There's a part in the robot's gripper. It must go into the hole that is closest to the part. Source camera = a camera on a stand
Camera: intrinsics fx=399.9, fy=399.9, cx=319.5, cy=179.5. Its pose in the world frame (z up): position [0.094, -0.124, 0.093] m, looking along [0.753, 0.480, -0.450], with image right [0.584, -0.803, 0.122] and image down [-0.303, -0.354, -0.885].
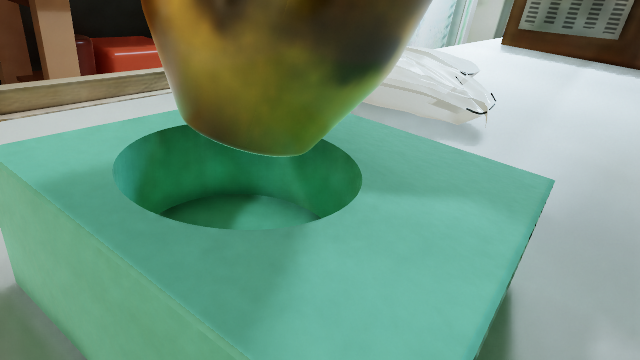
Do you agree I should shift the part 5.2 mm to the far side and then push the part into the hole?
Not yet. That move goes the wrong way. Swing the part's rear end 12° left and 3° to the near side, pivoting on its leading end. Move the part 5.2 mm to the near side. Then guide it straight in.
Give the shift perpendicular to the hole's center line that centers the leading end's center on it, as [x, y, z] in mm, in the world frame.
[-3.8, -3.5, 0.0]
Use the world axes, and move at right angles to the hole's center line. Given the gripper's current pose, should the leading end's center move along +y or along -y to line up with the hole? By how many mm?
-y, 3.5 mm
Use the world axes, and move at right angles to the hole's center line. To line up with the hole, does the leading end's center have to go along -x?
yes
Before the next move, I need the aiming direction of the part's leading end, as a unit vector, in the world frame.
[-0.19, 0.11, -0.98]
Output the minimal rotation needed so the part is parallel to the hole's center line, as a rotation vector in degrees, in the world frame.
[-6, -11, 0]
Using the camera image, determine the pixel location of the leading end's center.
[246, 131]
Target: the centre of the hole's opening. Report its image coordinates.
[245, 161]
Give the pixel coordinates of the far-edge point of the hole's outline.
[246, 121]
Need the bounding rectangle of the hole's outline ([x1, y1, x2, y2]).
[112, 121, 362, 229]
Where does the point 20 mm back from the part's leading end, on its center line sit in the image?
[265, 62]
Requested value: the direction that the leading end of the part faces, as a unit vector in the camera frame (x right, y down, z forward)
[-0.31, 0.88, 0.35]
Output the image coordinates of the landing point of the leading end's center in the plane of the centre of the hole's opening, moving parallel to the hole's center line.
[245, 154]
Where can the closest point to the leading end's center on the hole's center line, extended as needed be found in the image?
[245, 138]
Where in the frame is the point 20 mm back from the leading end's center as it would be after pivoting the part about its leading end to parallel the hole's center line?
[249, 60]
